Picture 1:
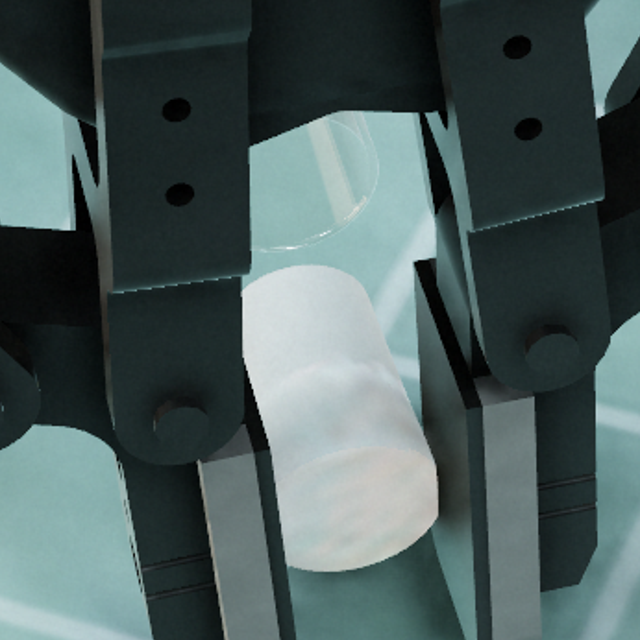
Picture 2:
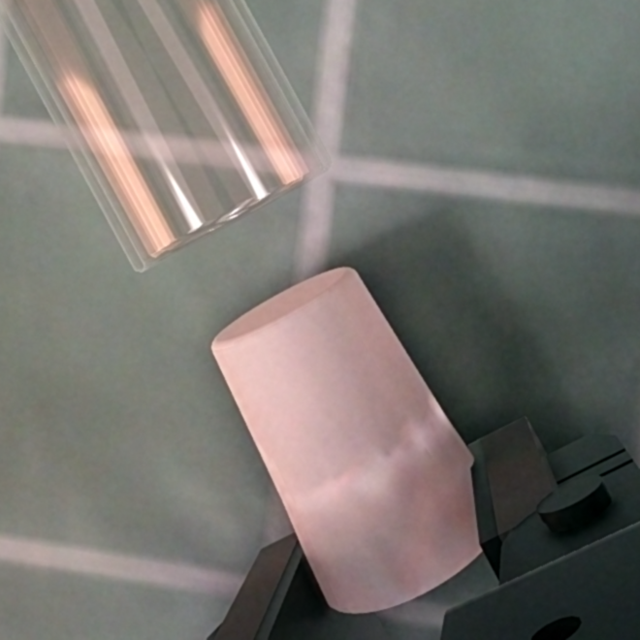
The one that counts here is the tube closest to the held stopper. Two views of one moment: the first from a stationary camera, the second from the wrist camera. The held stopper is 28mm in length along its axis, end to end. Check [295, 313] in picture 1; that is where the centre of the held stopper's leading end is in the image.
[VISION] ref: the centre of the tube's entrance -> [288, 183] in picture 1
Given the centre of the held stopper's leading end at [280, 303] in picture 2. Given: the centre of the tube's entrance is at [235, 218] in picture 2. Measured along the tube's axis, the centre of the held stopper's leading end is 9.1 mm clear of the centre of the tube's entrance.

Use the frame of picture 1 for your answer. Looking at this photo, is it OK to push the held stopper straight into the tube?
Not yet. Tilt the held stopper's back end 4° to the near side, pivoting on its leading end. Shift the held stopper 3.6 mm right and 9.8 mm to the near side. Then push it straight in.
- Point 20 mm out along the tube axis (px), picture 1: [329, 309]
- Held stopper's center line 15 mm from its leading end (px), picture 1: [324, 417]
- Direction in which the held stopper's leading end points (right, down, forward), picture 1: [-0.24, -0.73, 0.64]
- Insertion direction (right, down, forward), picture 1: [-0.25, -0.68, 0.69]
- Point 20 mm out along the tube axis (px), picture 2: [345, 418]
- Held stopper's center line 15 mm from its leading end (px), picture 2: [353, 438]
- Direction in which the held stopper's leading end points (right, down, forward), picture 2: [-0.47, -0.88, -0.05]
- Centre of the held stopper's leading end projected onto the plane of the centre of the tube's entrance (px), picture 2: [235, 221]
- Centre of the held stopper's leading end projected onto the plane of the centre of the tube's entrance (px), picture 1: [277, 257]
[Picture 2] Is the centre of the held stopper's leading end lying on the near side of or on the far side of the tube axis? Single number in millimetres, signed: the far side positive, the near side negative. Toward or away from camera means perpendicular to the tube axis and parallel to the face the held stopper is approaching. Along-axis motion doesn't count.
10.4
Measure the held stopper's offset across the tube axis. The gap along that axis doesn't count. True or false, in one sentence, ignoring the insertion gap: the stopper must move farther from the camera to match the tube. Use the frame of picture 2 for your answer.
False, it must not move farther from the camera.
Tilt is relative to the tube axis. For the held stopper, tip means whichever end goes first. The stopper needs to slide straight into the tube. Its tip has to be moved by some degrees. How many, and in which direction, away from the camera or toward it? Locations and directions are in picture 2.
4 degrees, away from the camera.
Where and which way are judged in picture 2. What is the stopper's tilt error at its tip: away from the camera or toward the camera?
The tip is off by 4° toward the camera.
